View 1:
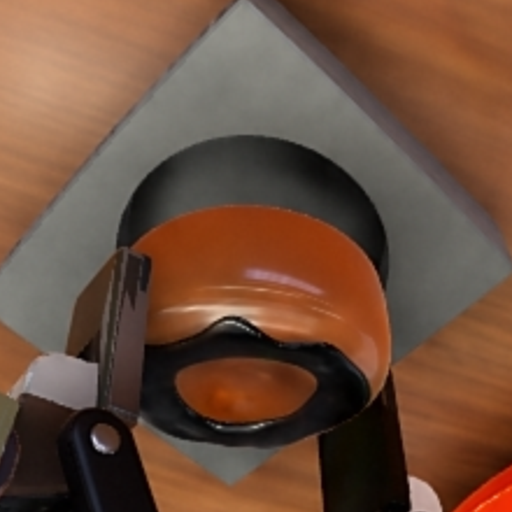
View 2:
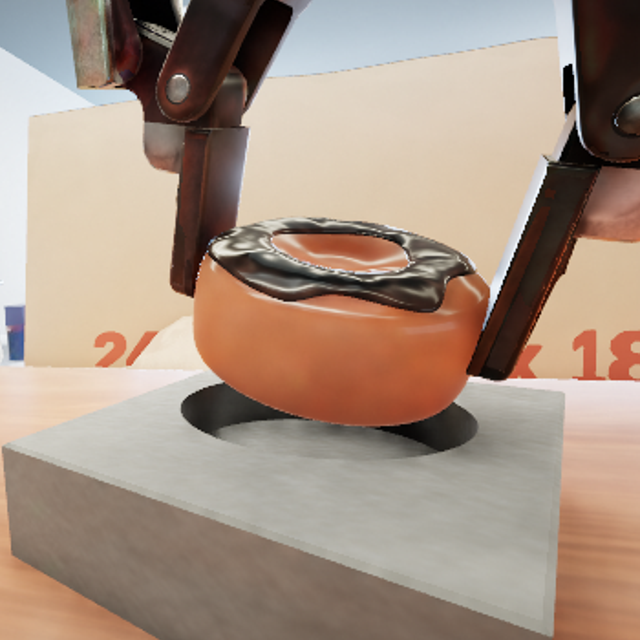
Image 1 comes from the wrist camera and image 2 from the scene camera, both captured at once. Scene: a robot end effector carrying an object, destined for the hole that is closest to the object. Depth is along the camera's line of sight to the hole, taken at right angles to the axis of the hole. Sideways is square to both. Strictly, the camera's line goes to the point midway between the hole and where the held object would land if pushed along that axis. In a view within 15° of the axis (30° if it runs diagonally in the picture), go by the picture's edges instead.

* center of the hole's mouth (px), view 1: [250, 266]
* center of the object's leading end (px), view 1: [246, 295]
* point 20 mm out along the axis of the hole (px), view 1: [243, 312]
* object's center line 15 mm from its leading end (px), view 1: [245, 350]
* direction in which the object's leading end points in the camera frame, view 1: [-0.05, -0.80, 0.60]
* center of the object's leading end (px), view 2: [316, 353]
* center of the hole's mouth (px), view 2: [314, 406]
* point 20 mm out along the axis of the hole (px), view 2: [316, 324]
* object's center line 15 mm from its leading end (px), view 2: [330, 295]
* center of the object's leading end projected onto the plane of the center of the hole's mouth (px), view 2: [315, 406]
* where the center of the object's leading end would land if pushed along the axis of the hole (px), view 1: [251, 266]

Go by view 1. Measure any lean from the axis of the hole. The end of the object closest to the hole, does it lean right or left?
It leans left.

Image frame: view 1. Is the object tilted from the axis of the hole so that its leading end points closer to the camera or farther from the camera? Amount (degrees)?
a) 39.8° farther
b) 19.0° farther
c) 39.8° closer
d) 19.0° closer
d
